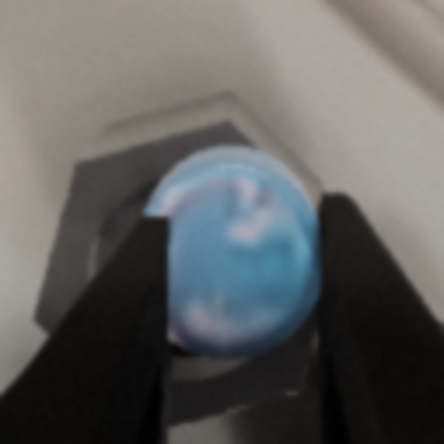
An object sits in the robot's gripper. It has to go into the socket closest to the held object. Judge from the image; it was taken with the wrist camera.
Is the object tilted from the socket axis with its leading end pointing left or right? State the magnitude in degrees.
1° right

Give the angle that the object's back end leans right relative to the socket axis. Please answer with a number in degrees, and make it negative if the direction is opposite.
-1

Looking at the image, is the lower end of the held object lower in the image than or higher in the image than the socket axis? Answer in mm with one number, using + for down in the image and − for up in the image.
-6.2

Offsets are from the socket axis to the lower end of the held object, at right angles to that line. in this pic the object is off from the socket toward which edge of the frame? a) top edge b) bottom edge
a
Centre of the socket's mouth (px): (187, 276)
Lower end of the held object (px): (230, 232)
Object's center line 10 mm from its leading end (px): (228, 255)
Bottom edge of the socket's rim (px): (187, 380)
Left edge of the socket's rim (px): (86, 276)
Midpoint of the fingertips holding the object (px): (245, 249)
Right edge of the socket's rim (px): (288, 275)
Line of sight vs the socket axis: 16°
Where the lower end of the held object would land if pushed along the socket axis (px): (231, 221)
